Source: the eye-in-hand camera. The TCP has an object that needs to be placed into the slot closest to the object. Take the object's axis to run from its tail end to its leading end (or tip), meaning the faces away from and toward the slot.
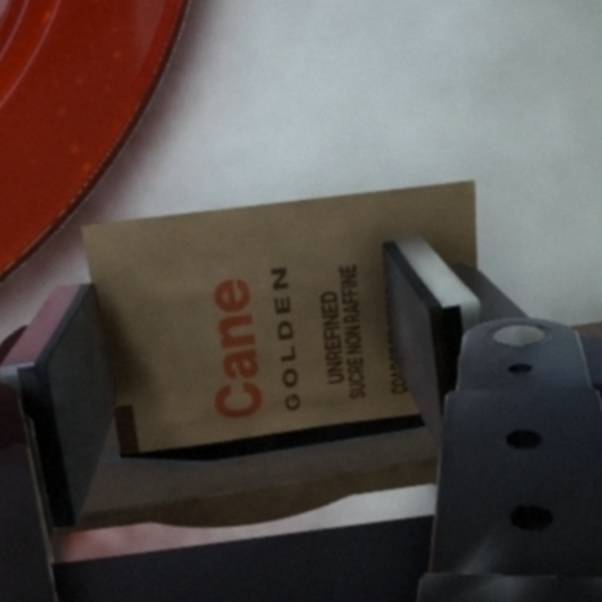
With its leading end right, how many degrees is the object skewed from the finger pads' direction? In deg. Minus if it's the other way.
-2

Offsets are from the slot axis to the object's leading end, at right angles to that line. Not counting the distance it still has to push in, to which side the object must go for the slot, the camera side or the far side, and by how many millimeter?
To the far side, 6.7 mm.

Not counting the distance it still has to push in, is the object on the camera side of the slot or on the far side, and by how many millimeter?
On the camera side, 6.7 mm.
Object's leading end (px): (302,429)
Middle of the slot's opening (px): (304,433)
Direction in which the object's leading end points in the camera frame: [0.10, 0.96, 0.27]
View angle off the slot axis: 54°
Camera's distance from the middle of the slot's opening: 15.5 cm
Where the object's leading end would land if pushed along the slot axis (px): (306,456)
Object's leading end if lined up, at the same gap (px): (301,406)
